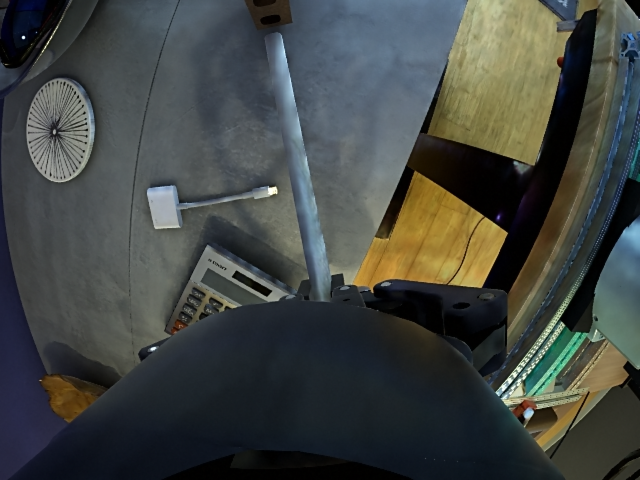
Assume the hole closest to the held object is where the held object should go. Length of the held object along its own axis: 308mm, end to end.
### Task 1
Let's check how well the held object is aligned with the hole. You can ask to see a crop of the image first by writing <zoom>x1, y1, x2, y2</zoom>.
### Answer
<zoom>230, 0, 330, 100</zoom>
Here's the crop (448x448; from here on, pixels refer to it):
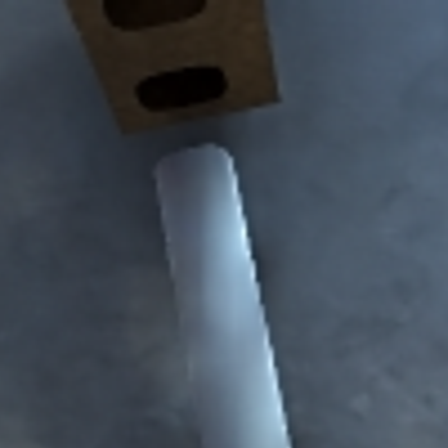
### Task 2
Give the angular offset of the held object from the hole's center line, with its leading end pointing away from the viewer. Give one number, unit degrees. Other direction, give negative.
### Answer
9
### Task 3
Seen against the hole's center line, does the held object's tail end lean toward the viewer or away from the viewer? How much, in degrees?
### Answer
9 degrees toward
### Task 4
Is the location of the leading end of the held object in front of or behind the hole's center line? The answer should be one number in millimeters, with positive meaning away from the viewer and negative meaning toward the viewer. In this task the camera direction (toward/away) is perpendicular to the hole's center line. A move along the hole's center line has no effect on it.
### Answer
5
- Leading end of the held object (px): [192, 162]
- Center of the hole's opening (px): [181, 88]
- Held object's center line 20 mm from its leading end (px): [213, 270]
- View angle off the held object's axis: 53 degrees
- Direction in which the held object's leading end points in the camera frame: [-0.20, -0.98, -0.06]
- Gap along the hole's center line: 10 mm
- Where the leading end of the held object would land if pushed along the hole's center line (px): [182, 106]
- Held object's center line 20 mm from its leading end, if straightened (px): [214, 280]
